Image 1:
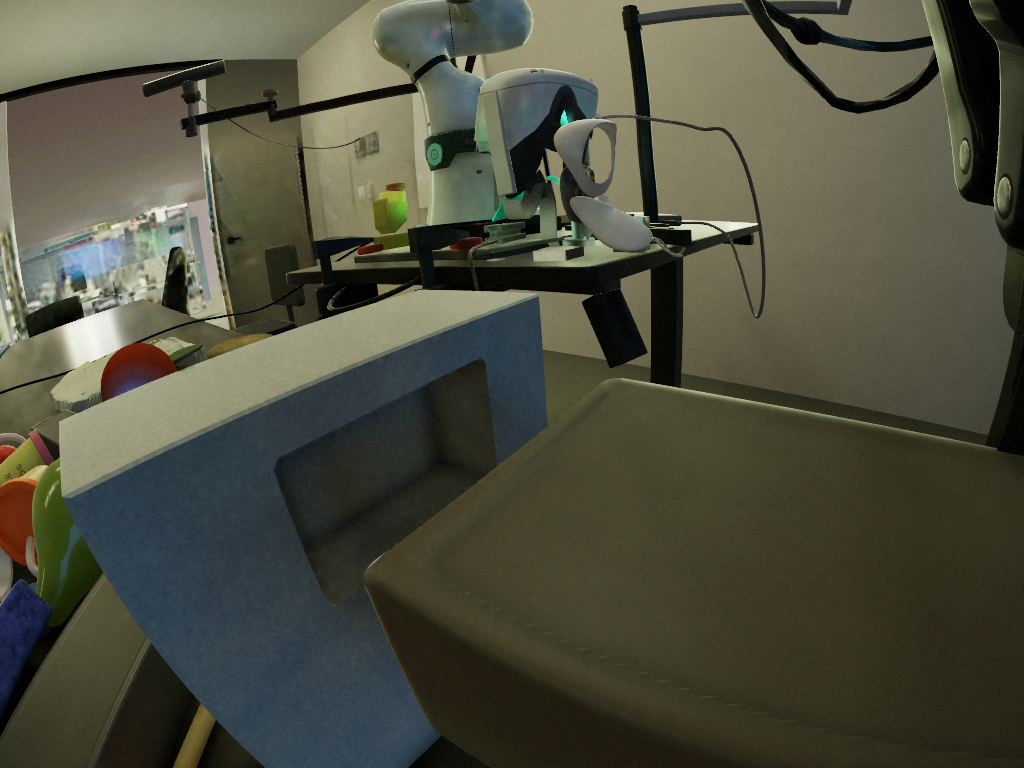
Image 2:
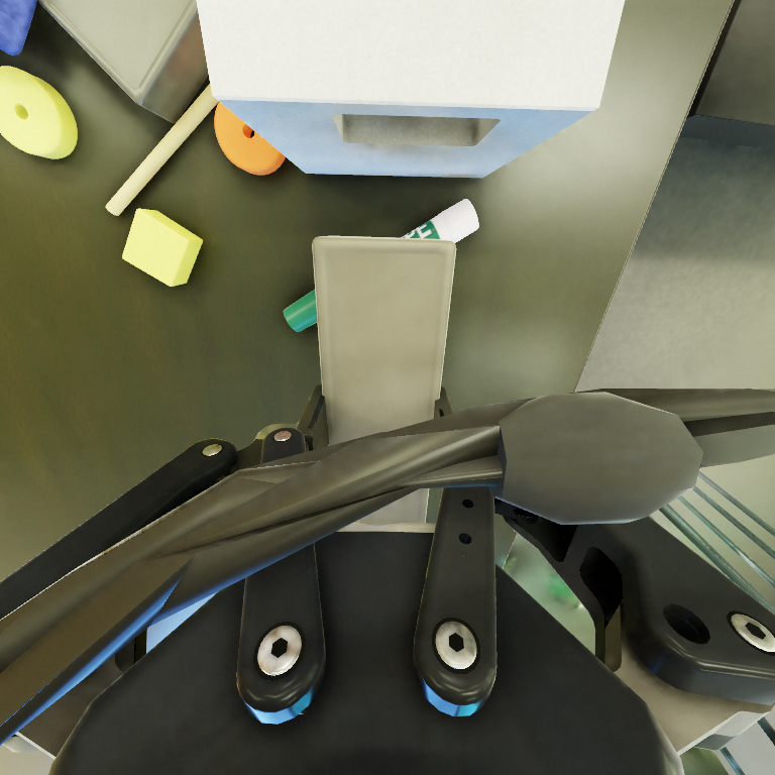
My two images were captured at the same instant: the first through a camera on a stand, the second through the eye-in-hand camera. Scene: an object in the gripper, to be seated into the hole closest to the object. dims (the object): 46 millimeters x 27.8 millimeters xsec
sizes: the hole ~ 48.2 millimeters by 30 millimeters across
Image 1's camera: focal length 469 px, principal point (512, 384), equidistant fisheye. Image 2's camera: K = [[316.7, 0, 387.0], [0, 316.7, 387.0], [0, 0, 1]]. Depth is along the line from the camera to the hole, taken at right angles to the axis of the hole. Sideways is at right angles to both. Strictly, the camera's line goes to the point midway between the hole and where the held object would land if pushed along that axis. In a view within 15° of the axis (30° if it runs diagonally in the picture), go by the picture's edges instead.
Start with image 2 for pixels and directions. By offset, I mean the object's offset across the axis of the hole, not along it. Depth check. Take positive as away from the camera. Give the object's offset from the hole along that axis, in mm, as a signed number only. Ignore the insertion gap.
-5.4
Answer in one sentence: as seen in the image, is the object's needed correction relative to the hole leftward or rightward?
Its needed correction is rightward.
